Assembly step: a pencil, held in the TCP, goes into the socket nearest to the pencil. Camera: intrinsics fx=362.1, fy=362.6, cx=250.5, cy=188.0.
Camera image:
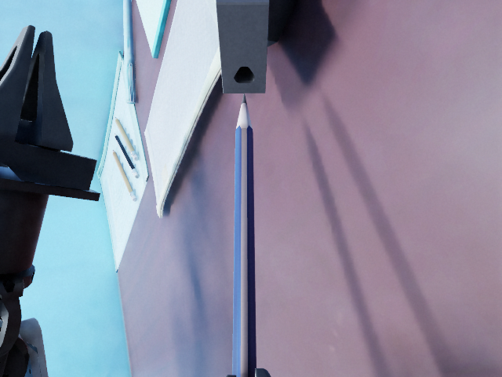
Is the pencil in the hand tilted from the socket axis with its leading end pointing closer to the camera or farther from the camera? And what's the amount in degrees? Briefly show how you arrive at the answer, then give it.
If it were straight, the pencil would be seen about 41° from end-on
It's seen about 48° from end-on
Its rear end leans 48 - 41 = 7° farther from the camera, so its leading end points closer to the camera
Answer: 7° closer

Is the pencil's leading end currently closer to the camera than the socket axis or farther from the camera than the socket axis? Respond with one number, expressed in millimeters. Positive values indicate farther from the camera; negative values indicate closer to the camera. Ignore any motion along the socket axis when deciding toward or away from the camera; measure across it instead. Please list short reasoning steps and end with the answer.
Leading end at (244, 94), socket at (244, 75)
Gap along the axis ≈ 6.1 mm
Pushed straight in, it lands at (244, 84)
Its miss has a component of 8.7 px farther from the camera
Scale that way ≈ 1.87 px/mm
Offset = 8.7 / 1.87 = 4.7 mm
Answer: 4.7

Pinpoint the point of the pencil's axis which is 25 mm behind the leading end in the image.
(244, 142)

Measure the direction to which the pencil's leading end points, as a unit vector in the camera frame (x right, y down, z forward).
[-0.01, -0.89, 0.45]

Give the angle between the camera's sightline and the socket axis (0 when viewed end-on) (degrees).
38
